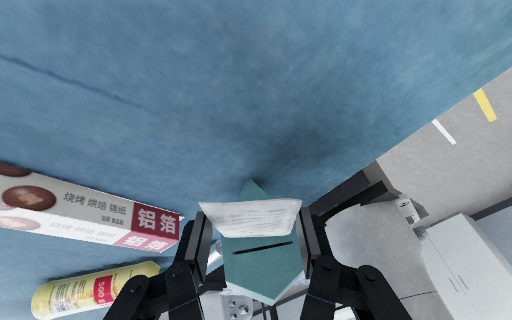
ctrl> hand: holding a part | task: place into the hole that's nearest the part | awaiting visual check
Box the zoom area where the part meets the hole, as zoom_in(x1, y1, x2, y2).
zoom_in(130, 110, 300, 280)
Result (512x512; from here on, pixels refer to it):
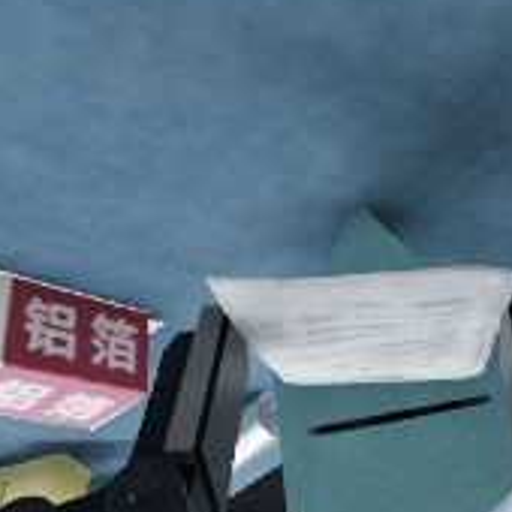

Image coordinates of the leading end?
(382, 380)

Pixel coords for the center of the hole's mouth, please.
(401, 415)

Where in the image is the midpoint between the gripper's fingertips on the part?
(371, 335)

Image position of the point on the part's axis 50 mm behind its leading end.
(374, 339)

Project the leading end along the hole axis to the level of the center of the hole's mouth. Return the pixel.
(381, 436)

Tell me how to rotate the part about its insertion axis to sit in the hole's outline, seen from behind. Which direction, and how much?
Counterclockwise, 9 degrees

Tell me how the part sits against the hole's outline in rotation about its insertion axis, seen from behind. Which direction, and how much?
Clockwise, 9 degrees

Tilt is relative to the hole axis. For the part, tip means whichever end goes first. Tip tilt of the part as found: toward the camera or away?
As found, the tip is tilted 12° away from the camera.

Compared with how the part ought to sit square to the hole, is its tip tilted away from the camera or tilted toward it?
Away from the camera

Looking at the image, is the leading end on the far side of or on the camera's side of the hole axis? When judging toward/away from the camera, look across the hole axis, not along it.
Camera's side

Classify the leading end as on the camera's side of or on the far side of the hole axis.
Camera's side

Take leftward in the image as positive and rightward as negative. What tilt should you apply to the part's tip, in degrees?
2°

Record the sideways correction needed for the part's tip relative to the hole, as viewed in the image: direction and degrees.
Left, 2°
